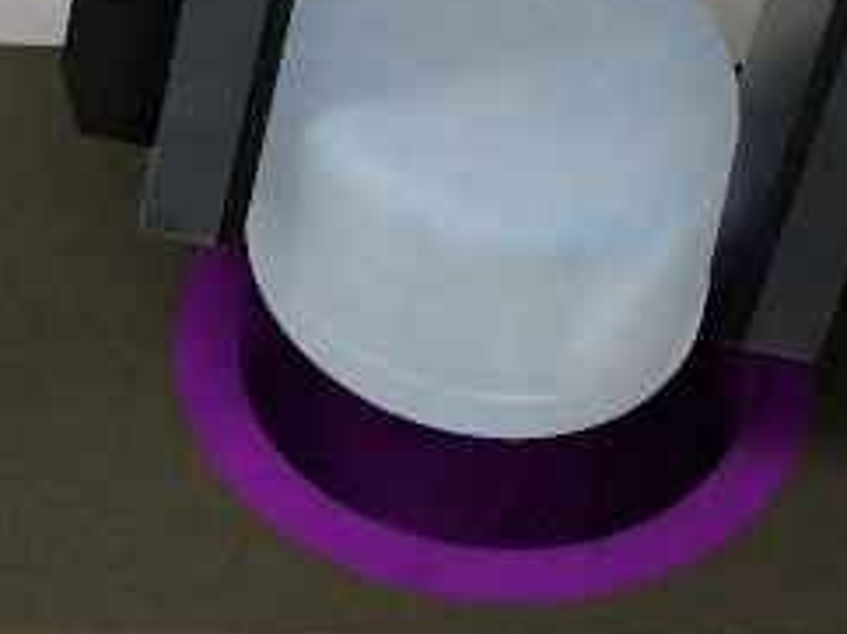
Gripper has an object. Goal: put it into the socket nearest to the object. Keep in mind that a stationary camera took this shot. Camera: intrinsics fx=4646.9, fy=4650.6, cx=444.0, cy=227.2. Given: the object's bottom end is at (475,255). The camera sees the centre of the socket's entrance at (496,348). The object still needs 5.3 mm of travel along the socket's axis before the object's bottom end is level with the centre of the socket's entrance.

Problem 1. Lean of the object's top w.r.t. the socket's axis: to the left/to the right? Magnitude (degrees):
right, 8°

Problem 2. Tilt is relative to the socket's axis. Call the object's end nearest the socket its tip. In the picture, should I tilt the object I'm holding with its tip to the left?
No

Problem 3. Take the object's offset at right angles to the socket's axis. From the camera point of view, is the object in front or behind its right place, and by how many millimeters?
Behind, 3.6 mm

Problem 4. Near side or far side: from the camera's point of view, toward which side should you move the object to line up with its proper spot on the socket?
Near side

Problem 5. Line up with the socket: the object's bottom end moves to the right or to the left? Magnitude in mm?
right, 2.1 mm

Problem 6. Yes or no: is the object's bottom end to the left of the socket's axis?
yes

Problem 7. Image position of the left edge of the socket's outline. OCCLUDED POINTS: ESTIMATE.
(239,322)

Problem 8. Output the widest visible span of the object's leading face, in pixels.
469 px

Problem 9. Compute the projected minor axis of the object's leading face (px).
347 px

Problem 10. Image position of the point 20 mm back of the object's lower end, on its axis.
(536,59)

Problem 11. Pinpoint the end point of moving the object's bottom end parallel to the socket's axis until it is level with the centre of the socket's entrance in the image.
(470,305)
